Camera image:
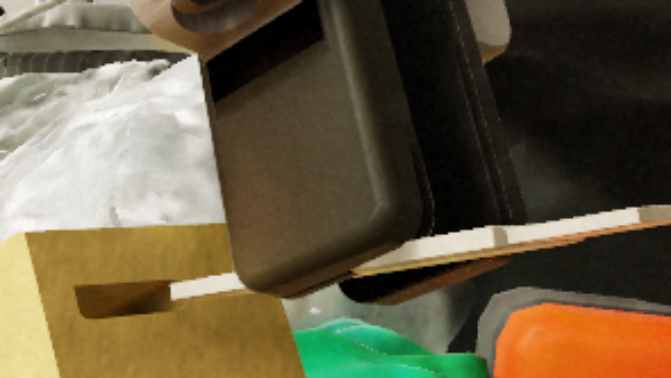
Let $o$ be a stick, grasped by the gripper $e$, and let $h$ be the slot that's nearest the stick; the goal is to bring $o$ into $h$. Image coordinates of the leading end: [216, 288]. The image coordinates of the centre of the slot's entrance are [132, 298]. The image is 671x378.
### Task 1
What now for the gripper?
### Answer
Tilt the stick's tail end 10.2° toward the top of the picture and 5.3° to the far side, pivoting on its leading end. Move the stick 3.3 mm toward the top of the picture and 7.8 mm to the near side. Then push it straight in.
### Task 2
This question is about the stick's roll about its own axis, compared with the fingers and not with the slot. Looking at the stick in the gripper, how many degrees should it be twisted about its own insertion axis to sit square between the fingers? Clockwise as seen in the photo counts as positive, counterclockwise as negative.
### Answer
11.1°
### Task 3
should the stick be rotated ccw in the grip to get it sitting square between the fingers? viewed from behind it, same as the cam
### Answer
no
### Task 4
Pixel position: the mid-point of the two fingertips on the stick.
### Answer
[380, 269]
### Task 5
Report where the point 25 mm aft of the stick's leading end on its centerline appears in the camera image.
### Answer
[379, 261]
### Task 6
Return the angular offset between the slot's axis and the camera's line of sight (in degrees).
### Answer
43.9
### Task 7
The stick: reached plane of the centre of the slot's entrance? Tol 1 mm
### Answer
No
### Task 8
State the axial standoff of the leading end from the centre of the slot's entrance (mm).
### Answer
6.1
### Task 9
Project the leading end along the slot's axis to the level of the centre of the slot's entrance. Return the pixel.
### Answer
[183, 303]
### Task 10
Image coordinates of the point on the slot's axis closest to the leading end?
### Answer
[164, 282]
